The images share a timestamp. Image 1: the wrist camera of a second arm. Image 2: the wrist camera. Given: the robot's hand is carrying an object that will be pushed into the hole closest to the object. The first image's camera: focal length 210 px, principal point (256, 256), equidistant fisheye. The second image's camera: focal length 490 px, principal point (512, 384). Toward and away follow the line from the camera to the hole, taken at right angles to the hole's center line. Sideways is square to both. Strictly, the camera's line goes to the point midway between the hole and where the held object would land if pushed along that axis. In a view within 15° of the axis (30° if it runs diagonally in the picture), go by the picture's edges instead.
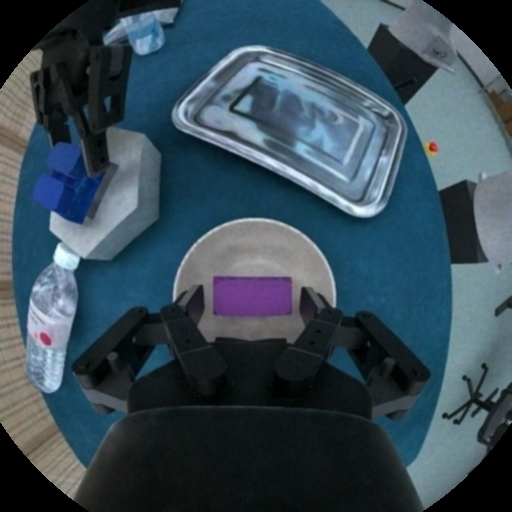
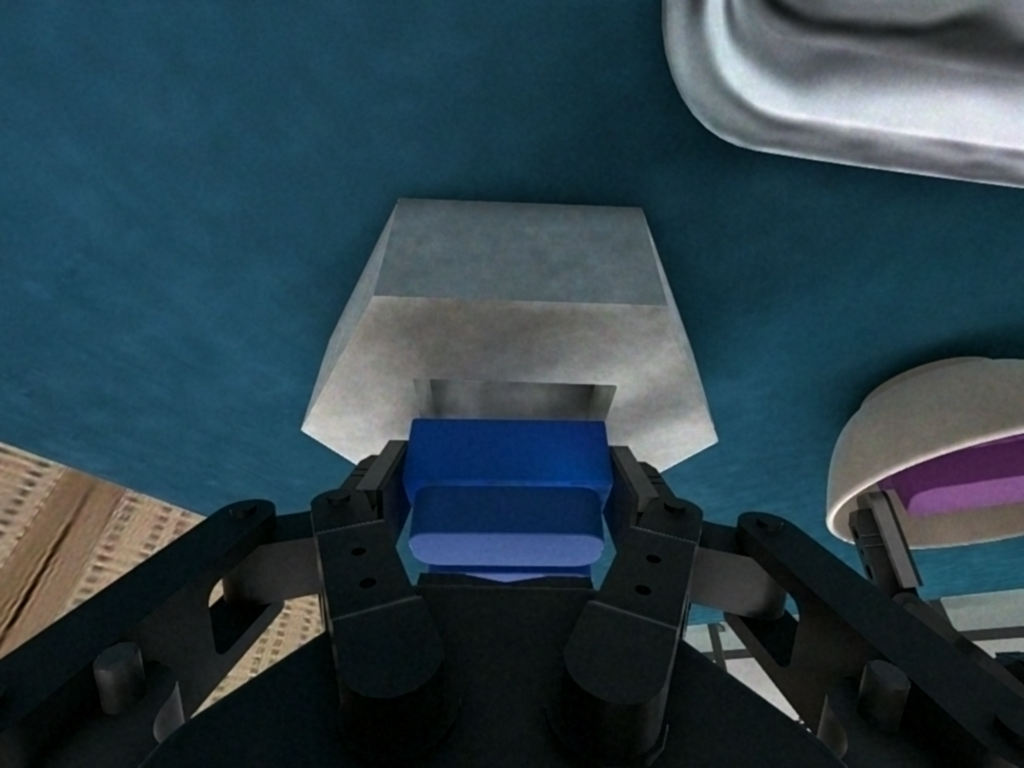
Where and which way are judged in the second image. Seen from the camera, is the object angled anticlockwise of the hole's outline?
Yes
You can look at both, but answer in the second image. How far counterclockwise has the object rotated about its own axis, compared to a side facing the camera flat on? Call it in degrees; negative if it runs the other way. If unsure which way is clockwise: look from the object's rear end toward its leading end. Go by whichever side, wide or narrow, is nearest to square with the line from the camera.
1
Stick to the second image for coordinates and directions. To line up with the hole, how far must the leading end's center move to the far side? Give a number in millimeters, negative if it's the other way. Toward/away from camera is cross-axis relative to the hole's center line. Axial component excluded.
-6.3
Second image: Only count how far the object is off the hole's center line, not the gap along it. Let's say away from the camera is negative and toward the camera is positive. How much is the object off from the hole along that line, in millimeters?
-6.3 mm
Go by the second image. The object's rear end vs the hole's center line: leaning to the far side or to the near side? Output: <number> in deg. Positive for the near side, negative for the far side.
1
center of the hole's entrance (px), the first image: (87, 183)
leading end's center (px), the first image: (79, 186)
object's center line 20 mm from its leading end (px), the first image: (65, 179)
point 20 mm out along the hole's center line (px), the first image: (75, 176)
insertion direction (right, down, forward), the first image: [-0.01, 0.05, 1.00]
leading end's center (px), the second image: (508, 466)
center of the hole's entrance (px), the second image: (511, 437)
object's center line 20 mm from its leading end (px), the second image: (507, 519)
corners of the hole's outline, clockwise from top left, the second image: (412, 378), (618, 384), (585, 480), (432, 476)
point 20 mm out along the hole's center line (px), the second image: (511, 488)
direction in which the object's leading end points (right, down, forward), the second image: [0.01, -0.78, 0.63]
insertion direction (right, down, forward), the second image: [0.01, -0.79, 0.61]
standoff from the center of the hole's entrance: 8.6 mm
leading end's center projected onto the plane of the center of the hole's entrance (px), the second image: (509, 445)
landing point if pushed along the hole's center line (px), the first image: (84, 188)
